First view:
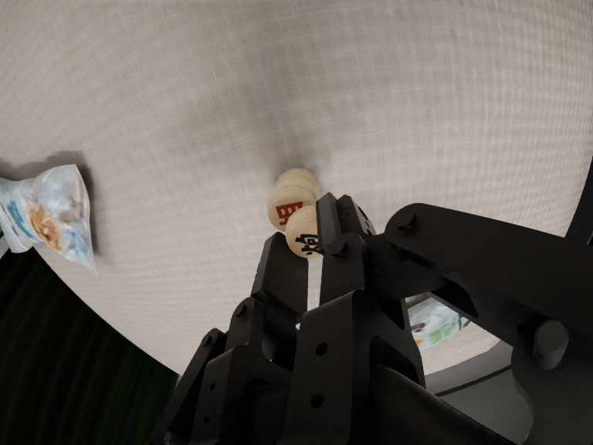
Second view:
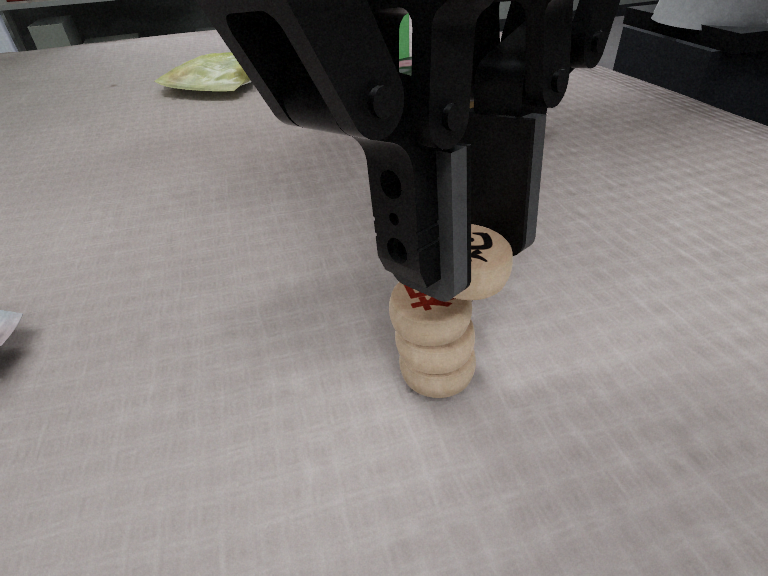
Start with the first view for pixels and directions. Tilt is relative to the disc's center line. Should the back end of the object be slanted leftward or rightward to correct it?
It should be slanted leftward.
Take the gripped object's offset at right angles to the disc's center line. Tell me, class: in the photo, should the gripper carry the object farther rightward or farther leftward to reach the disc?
It should carry it farther leftward.
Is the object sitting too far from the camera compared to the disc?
Yes
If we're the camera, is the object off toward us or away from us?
away from us
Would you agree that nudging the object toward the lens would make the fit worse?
No
